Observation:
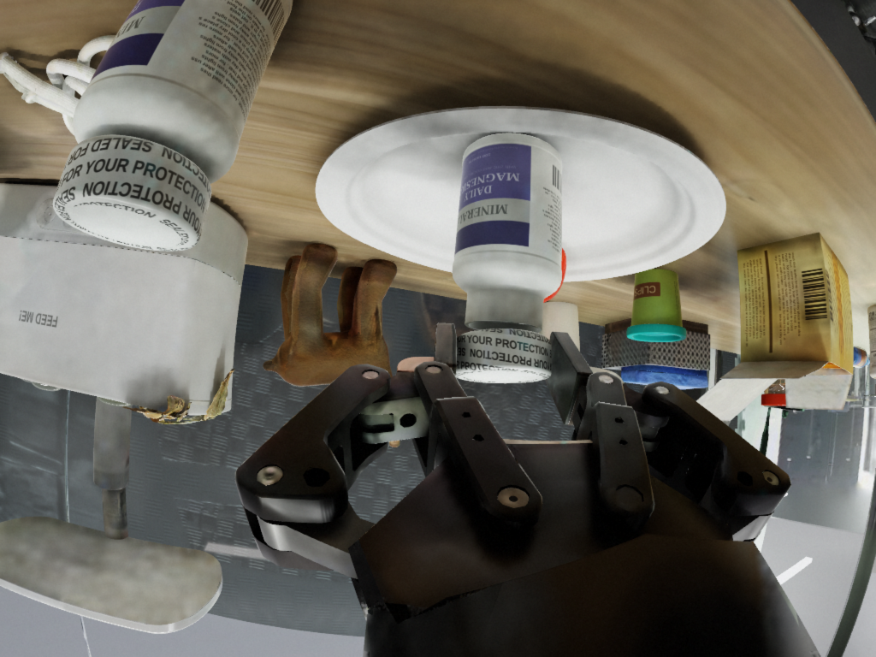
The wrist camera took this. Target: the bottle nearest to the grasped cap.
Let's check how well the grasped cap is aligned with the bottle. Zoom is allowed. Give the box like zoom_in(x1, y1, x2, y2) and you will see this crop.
zoom_in(450, 260, 590, 400)
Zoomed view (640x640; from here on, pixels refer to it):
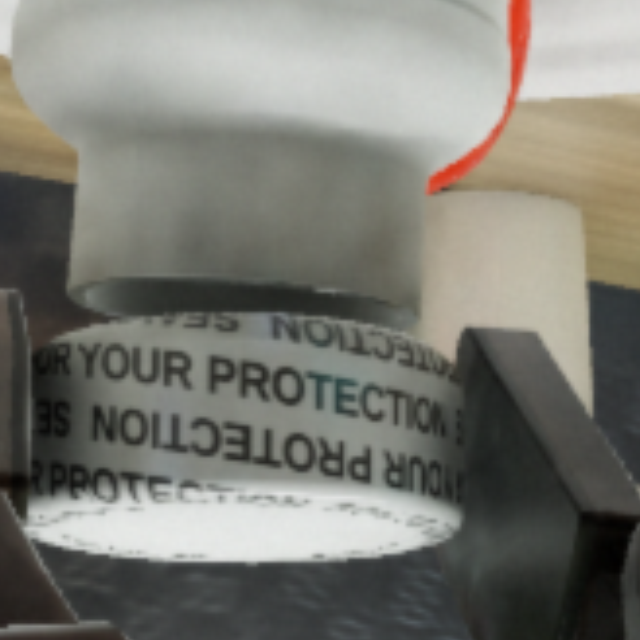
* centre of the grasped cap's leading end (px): (238, 364)
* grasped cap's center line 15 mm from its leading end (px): (236, 531)
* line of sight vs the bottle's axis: 81°
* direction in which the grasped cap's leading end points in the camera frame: [0.04, -0.97, 0.25]
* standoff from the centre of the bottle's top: 5.2 mm
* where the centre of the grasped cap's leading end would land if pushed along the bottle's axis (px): (242, 306)
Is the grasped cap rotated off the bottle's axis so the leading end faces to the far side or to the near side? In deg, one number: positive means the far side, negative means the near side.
6
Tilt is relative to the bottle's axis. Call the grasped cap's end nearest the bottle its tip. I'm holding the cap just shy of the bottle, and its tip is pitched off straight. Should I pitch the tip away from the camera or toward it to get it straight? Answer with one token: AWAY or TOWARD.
TOWARD
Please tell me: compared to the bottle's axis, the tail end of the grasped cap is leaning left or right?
right
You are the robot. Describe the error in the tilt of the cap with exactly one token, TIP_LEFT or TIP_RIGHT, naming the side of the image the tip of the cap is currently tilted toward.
TIP_LEFT
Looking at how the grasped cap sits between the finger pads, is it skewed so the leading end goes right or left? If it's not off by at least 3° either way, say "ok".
ok
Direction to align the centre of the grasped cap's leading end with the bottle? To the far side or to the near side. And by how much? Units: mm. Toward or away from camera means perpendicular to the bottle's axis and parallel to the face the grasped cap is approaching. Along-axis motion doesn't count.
Unclear from this view: probably between 1.0 mm to the near side and 9.0 mm to the far side. I'd look again from closer, or from another side.
